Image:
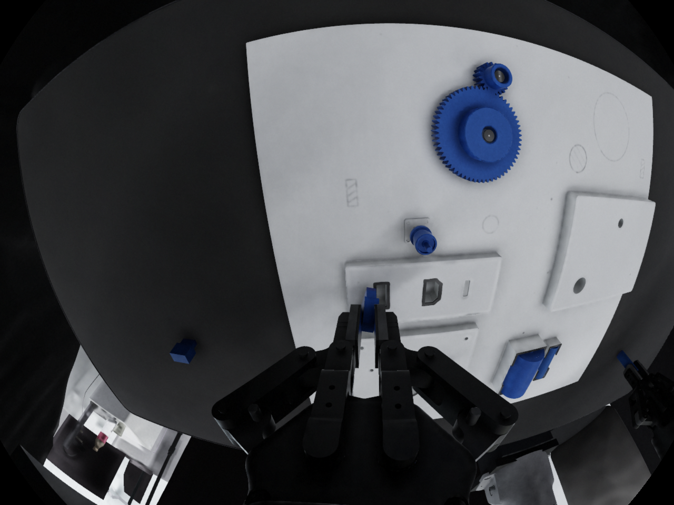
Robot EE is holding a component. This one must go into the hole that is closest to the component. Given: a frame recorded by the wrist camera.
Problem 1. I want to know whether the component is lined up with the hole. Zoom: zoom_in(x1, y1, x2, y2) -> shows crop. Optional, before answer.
zoom_in(330, 230, 430, 330)
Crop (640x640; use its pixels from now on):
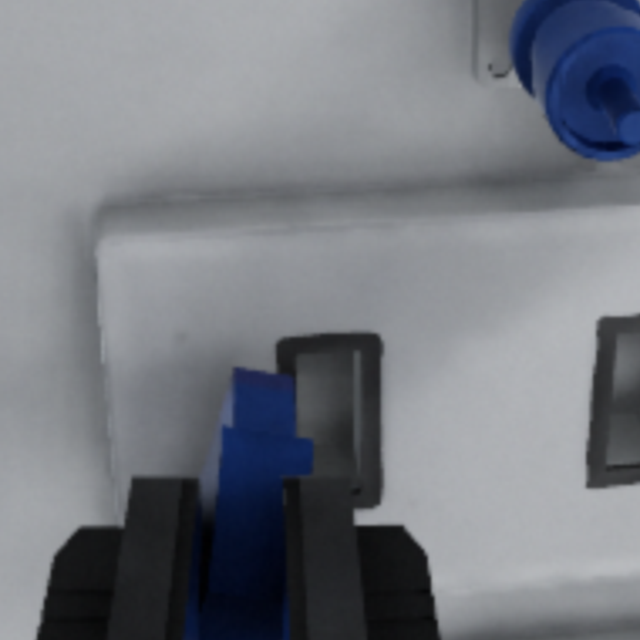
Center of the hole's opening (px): (329,426)
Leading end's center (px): (245,428)
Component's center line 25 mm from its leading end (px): (241,615)
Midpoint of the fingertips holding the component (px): (240,591)
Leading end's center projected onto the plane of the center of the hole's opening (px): (243,403)

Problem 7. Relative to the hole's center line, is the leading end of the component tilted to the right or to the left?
Right

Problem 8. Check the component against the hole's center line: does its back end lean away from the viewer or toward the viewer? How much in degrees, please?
Away, 14°

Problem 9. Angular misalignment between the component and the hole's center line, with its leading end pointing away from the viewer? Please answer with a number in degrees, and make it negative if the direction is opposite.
-14

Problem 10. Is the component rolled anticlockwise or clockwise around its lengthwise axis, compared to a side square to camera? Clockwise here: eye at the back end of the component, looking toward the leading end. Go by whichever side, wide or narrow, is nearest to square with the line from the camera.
Clockwise

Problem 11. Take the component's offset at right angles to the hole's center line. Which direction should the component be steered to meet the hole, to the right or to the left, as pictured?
It should be steered to the right.

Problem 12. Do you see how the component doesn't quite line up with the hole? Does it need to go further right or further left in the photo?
It needs to go further right.

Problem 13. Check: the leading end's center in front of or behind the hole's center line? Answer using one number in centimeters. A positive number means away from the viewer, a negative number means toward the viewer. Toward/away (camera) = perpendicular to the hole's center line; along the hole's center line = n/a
-0.43

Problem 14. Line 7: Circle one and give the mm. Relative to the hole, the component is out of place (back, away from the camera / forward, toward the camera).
Forward, toward the camera, 4.3 mm

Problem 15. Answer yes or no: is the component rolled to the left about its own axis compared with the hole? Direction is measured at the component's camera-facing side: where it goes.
No

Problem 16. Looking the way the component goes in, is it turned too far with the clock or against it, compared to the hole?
With it
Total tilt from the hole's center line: 15°
